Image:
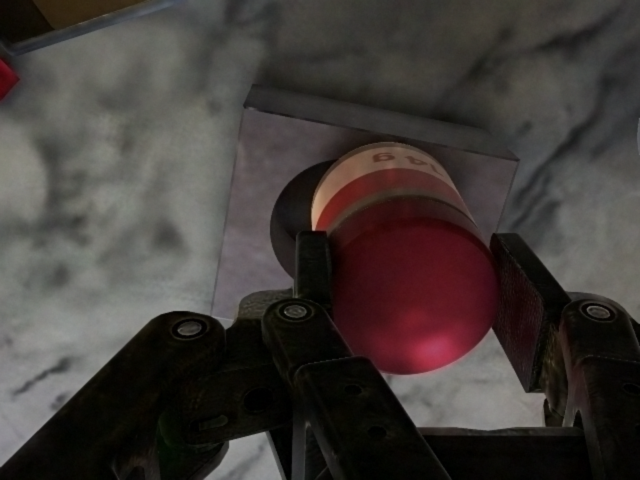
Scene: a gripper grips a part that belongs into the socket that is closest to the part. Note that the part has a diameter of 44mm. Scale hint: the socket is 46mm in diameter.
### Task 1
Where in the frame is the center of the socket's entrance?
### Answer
[343, 230]

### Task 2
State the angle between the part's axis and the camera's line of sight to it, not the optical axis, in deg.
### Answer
26.0°

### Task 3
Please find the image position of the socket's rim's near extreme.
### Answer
[326, 160]

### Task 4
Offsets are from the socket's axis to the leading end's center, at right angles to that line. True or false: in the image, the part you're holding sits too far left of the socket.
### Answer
False

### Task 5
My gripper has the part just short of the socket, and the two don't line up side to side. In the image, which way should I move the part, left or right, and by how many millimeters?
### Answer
Left, 13.4 mm

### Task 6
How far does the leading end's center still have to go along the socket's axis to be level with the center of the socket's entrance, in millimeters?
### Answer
2.9 mm

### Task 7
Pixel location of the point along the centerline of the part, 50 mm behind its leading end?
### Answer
[408, 296]

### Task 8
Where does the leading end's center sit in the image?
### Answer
[382, 208]

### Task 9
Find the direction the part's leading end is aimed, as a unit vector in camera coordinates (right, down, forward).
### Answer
[-0.04, -0.46, 0.89]

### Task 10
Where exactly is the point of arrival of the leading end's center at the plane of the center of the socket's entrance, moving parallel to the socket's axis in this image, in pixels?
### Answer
[381, 204]

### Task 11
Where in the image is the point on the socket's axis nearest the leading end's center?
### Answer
[343, 233]

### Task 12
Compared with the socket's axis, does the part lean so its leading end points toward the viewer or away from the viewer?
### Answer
Toward

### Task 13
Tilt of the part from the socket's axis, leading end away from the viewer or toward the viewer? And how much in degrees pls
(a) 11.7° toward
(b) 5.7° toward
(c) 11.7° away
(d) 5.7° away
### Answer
b

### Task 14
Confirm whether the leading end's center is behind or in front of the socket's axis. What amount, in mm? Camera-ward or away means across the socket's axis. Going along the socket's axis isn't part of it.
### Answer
In front, 5.4 mm

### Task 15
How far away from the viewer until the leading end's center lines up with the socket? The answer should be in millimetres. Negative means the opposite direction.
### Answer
+5.4

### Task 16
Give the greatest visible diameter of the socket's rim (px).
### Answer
147 px

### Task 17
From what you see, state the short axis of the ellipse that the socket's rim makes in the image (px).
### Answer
136 px
